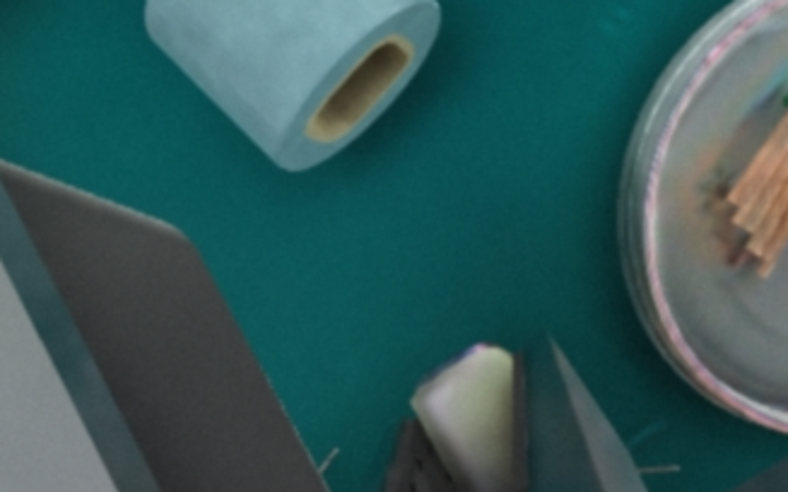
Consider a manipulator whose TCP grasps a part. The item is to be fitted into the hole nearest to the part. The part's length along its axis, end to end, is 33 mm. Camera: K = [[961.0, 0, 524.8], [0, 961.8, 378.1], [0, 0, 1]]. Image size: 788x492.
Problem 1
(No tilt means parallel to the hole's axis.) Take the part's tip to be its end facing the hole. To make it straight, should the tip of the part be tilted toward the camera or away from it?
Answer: The tip should be tilted 15.1° toward the camera.
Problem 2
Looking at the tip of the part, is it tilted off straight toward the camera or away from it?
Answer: Away
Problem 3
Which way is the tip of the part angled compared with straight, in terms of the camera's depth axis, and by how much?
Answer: Away from the camera, 15.1°
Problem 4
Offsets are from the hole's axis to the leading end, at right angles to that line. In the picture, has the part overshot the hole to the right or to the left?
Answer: It has overshot to the left.
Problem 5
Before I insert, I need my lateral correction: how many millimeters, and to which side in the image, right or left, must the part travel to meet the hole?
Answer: 18.8 mm, right
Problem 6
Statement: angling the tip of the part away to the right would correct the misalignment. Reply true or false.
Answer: false
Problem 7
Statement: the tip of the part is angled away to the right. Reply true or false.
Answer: true
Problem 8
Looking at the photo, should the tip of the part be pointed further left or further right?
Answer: It should be pointed further left.
